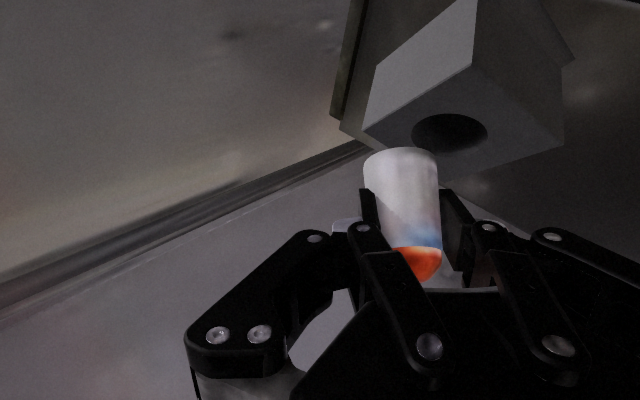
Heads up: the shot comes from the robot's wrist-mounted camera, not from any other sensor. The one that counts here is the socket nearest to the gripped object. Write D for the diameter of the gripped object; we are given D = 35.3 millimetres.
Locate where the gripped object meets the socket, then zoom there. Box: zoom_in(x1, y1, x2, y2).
zoom_in(250, 50, 540, 340)
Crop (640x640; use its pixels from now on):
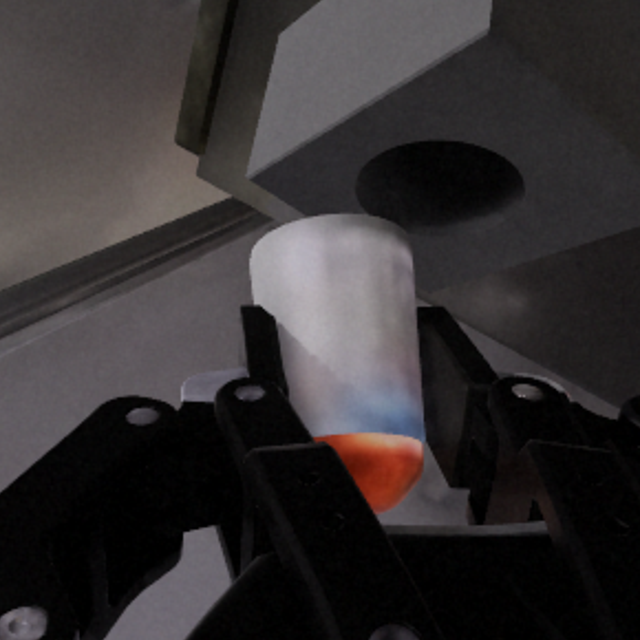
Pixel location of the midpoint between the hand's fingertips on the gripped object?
(332, 345)
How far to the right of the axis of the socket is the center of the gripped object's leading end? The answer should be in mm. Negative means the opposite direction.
-21.5
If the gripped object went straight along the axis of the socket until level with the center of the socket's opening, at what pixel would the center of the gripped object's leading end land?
(339, 185)
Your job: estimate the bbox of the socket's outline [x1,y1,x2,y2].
[354, 140, 524, 236]
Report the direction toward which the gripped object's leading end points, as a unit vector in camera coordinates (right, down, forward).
[0.00, -0.93, 0.36]
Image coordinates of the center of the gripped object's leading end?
(328, 250)
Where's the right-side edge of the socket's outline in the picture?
(522, 200)
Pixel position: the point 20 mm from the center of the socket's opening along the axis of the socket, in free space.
(427, 268)
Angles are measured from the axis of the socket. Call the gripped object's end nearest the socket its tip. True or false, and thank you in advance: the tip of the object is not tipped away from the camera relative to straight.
True
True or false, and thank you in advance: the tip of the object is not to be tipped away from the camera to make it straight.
False
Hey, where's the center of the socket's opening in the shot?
(436, 192)
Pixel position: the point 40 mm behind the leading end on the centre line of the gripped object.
(344, 424)
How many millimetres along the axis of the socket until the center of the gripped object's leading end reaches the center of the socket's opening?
18.1 mm
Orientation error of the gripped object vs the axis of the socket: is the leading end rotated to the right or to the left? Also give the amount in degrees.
left, 13°
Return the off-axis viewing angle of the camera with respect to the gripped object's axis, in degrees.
64°
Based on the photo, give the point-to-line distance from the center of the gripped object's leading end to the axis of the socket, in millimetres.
21.5 mm
